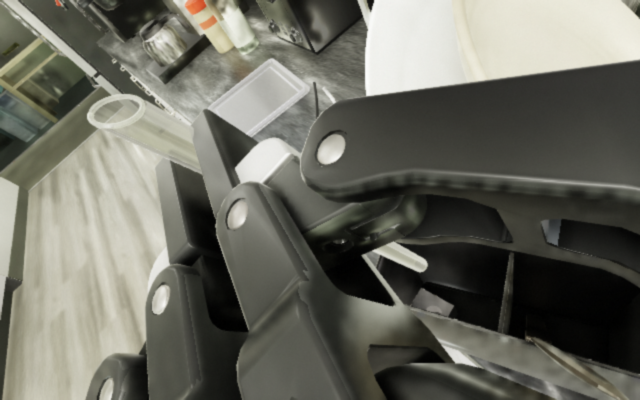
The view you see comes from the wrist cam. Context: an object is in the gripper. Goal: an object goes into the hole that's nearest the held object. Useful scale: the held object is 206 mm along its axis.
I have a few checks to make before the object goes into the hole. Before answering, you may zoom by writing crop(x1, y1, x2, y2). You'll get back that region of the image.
crop(380, 220, 490, 330)
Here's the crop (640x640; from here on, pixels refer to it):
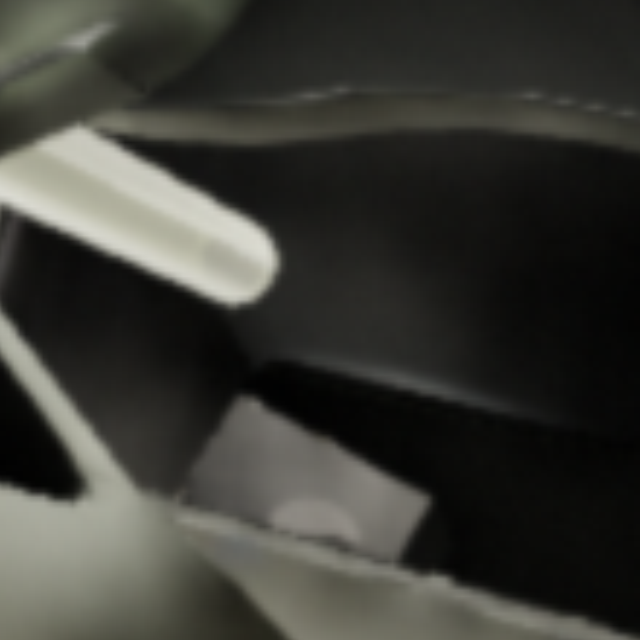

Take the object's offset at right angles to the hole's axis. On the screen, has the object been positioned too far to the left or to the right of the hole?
It has been positioned too far to the right.

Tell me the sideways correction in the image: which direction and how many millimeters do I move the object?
Left, 9.5 mm

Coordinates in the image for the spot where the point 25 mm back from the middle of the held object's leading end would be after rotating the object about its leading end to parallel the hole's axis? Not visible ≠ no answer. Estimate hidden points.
(188, 173)

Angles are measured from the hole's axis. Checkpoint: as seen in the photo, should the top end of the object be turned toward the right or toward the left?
right

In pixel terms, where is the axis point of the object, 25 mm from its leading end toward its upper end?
(160, 224)

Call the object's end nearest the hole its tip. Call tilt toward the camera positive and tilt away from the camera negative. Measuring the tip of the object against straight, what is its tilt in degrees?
-8.3°

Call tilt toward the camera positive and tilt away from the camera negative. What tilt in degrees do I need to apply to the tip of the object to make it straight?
+8.3°

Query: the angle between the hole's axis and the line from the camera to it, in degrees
17.4

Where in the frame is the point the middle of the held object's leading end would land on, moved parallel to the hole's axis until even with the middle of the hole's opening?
(355, 497)

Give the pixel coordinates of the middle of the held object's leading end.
(234, 262)

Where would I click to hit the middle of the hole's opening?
(310, 542)
